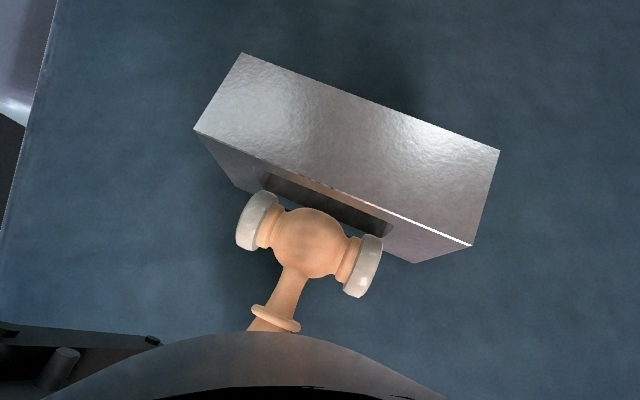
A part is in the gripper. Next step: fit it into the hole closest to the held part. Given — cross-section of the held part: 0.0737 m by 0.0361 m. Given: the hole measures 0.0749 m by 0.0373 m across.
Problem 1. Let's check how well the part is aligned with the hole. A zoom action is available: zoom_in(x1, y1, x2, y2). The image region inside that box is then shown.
zoom_in(210, 80, 500, 370)
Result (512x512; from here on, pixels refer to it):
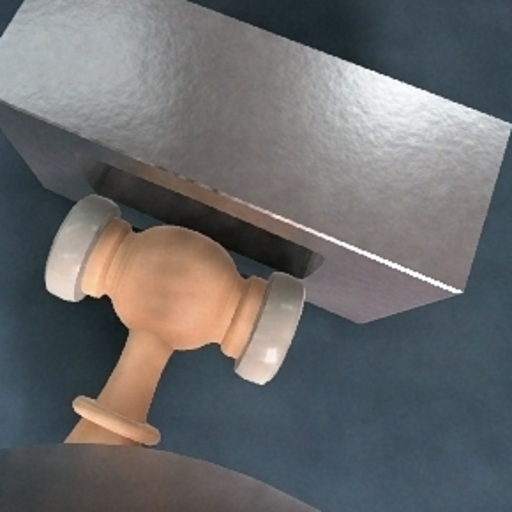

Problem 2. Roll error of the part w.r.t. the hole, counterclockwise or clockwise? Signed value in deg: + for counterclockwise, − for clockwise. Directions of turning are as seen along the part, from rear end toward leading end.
-1

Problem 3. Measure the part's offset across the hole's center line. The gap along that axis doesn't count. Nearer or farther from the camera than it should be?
farther

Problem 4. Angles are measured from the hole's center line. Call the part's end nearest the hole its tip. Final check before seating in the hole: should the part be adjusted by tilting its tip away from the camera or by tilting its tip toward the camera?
It should be adjusted by tilting its tip 3° toward the camera.

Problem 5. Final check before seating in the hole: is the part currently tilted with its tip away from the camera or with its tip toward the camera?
It is tilted with its tip 3° away from the camera.

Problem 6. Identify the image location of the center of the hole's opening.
[195, 220]

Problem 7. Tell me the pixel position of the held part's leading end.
[197, 234]

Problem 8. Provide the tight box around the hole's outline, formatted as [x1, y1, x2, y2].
[69, 146, 331, 281]

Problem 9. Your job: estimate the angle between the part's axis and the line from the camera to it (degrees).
74°

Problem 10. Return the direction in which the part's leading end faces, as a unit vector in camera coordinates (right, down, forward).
[0.39, -0.87, 0.32]

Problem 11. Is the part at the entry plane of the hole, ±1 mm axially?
yes

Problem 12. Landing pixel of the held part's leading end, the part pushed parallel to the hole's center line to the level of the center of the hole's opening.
[198, 232]

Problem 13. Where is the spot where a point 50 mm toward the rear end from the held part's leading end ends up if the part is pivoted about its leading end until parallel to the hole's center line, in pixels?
[128, 386]

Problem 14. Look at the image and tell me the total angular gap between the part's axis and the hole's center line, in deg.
3°
